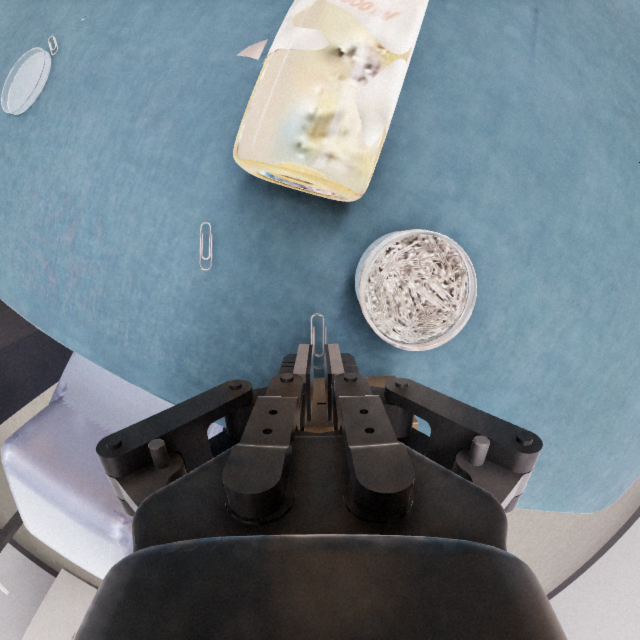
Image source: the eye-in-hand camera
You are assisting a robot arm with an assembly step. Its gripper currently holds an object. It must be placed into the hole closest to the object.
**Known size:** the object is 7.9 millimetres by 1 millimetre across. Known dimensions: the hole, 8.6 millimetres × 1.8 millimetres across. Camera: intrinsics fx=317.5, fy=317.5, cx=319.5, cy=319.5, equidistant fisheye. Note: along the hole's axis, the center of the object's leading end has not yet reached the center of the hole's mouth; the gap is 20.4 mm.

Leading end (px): [318, 368]
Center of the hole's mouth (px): [324, 403]
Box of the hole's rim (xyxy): [316, 402, 332, 404]
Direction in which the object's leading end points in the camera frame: [0.01, 0.98, 0.20]
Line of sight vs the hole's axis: 59°
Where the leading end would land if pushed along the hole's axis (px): [319, 403]
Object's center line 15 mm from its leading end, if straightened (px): [318, 341]
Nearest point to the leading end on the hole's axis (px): [323, 369]

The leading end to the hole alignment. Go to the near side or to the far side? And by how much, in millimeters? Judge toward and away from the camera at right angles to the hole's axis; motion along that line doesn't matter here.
0 mm

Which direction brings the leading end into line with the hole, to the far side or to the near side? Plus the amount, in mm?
0 mm

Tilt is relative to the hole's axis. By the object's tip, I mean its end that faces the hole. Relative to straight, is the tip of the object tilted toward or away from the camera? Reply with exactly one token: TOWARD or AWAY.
TOWARD

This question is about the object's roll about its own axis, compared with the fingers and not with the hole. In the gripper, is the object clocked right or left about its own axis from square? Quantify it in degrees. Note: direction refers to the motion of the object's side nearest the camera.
Unclear from this view: probably between 17° left and 14° right. I'd look again from closer, or from another side.

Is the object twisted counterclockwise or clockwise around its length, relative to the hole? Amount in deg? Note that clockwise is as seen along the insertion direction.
Can't tell exactly from this view: probably between 12° clockwise and 19° counterclockwise. A closer look or another angle would help.
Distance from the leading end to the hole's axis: 3 mm
